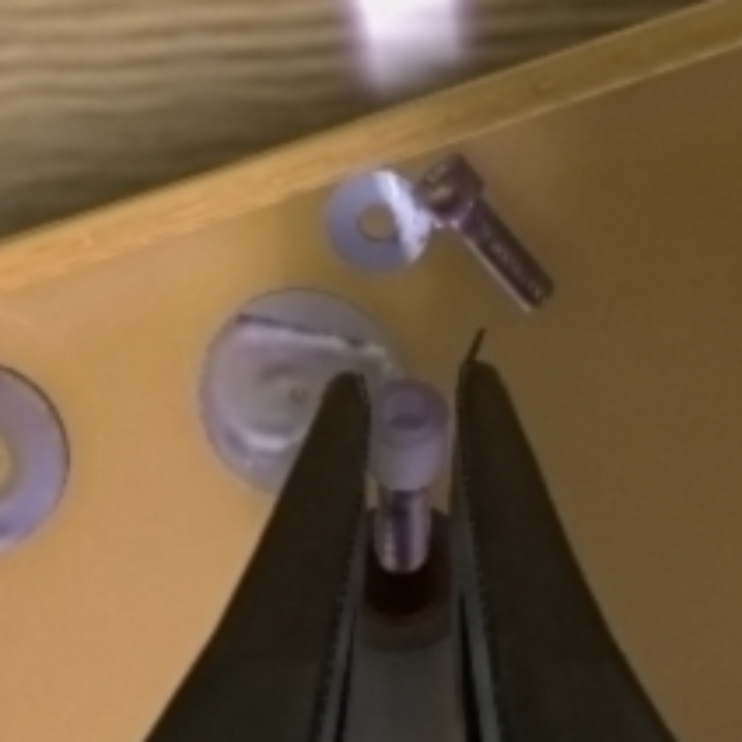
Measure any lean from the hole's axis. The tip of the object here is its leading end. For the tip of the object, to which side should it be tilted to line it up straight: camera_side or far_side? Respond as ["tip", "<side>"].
["tip", "camera_side"]
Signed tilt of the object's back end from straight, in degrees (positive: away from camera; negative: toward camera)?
-8°
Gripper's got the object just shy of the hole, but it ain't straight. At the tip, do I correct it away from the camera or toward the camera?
Toward
